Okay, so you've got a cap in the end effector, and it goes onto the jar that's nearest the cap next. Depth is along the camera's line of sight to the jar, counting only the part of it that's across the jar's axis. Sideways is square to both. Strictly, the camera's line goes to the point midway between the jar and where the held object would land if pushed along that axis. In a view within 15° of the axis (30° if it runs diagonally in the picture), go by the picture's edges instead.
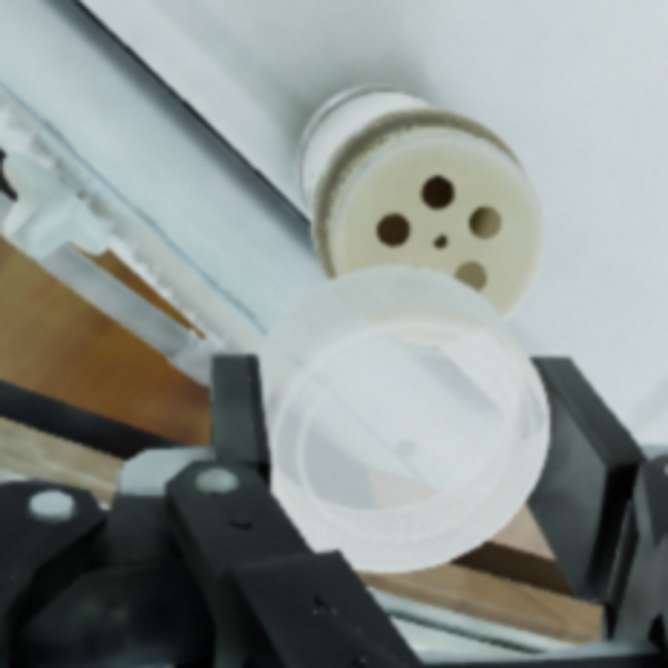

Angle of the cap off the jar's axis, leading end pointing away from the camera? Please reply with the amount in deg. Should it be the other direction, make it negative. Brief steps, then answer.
If it were straight, the cap would be seen about 21° from end-on
It's seen about 28° from end-on
Its rear end leans 28 - 21 = 7° away from the camera, so its leading end points toward the camera
Answer: -7
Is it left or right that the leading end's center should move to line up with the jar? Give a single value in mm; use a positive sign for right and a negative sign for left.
20.6
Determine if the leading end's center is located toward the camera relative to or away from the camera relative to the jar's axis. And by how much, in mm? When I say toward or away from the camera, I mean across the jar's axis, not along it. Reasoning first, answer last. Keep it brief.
Leading end at [386, 396], jar at [441, 242]
Gap along the axis ≈ 28.1 mm
Pushed straight on, it lands at [367, 343]
Its miss has a component of 52.6 px away from the camera
Scale that way ≈ 5.29 px/mm
Offset = 52.6 / 5.29 = 9.9 mm
Answer: 9.9 mm away
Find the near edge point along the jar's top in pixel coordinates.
[388, 146]
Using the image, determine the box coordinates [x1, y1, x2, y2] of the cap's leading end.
[248, 266, 519, 514]
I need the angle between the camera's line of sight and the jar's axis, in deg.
16
